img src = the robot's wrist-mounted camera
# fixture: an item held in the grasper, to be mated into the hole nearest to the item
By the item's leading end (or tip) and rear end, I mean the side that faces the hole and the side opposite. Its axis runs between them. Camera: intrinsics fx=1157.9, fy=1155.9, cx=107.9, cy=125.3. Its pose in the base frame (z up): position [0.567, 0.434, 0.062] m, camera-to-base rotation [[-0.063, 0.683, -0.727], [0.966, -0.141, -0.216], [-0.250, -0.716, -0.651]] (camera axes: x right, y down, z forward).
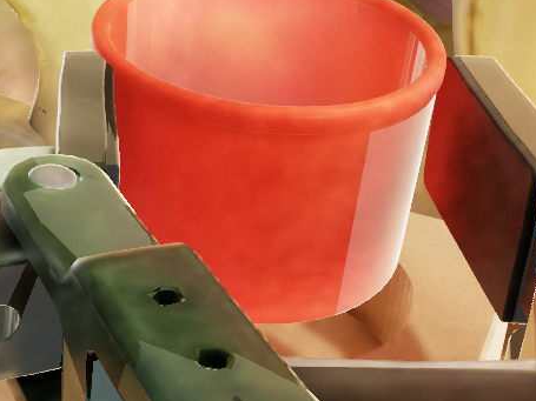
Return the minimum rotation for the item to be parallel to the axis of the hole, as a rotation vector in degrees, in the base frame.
[0, -5, 1]
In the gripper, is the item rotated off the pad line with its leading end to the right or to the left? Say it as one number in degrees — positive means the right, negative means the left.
0
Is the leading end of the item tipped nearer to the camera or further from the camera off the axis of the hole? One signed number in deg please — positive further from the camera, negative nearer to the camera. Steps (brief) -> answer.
Leading end at (243,230)
30 mm back along its center line: (262,63)
If it were straight, that would be at (263,56)
The difference has a component of 6.6 px nearer to the camera
At about 2.23 px/mm, that's 6.6 / 2.23 = 3.0 mm
Its rear end leans asin(3.0 / 30) = 6° that way, so its leading end points further from the camera
Answer: 6
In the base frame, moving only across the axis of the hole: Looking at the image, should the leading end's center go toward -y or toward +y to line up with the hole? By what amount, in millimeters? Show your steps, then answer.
Move to the right ≈ 2.4 mm, along [0.11, 0.96, -0.24]
Move further from the camera ≈ -2.2 mm, along [-0.93, 0.02, -0.36]
y: 2.4 × 0.96 + -2.2 × 0.02 = 2.3 mm
Answer: 2.3 mm +y
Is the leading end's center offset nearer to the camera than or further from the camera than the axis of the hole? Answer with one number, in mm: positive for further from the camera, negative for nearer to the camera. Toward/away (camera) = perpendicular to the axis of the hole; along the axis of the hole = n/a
2.2
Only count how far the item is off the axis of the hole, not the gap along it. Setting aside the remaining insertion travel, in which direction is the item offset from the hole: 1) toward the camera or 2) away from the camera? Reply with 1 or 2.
2
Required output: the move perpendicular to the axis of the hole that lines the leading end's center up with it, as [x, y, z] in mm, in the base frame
[2.4, 2.3, 0.2]
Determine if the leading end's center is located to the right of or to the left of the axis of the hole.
left
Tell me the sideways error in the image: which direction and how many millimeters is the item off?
Left, 2.4 mm
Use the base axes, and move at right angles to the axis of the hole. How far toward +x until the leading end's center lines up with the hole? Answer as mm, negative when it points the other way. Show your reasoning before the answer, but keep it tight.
Move to the right ≈ 2.4 mm, along [0.11, 0.96, -0.24]
Move further from the camera ≈ -2.2 mm, along [-0.93, 0.02, -0.36]
x: 2.4 × 0.11 + -2.2 × -0.93 = 2.3 mm
Answer: 2.3
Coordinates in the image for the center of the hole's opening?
(253,272)
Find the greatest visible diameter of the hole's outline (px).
319
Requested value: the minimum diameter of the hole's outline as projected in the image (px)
159
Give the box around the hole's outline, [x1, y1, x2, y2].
[97, 200, 414, 365]
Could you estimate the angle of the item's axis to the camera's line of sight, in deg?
56
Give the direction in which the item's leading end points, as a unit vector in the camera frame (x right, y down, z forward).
[-0.04, 0.87, 0.48]
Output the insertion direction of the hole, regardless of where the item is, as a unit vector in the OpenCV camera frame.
[-0.05, 0.92, 0.40]
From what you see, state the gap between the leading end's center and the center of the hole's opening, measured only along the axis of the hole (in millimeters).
6.2
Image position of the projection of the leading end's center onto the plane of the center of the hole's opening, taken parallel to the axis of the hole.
(239,264)
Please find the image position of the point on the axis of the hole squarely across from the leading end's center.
(257,239)
